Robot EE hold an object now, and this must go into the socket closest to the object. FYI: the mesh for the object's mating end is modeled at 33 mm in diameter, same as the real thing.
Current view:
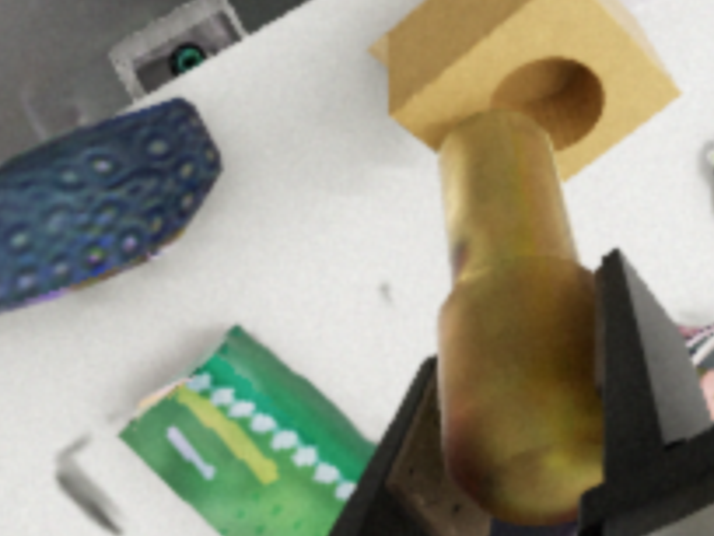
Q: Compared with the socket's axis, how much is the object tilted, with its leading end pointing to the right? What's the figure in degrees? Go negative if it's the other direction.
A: 0
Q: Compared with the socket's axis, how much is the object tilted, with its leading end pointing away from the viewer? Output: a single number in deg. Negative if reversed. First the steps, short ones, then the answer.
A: If it were straight, the object would be seen about 40° from end-on
It's seen about 30° from end-on
Its back end leans 40 - 30 = 10° toward the viewer, so its leading end points away from the viewer
Answer: 10
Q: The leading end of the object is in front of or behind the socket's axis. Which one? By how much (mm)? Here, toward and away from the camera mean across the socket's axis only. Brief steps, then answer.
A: Leading end at (494, 157), socket at (547, 108)
Gap along the axis ≈ 5.5 mm
Pushed straight in, it lands at (492, 145)
Its miss has a component of 21.6 px away from the viewer
Scale that way ≈ 2.67 px/mm
Offset = 21.6 / 2.67 = 8.1 mm
Answer: Behind, 8.1 mm
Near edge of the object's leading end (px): (481, 109)
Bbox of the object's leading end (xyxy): [439, 107, 549, 203]
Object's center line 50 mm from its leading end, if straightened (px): (521, 288)
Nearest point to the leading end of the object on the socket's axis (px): (550, 119)
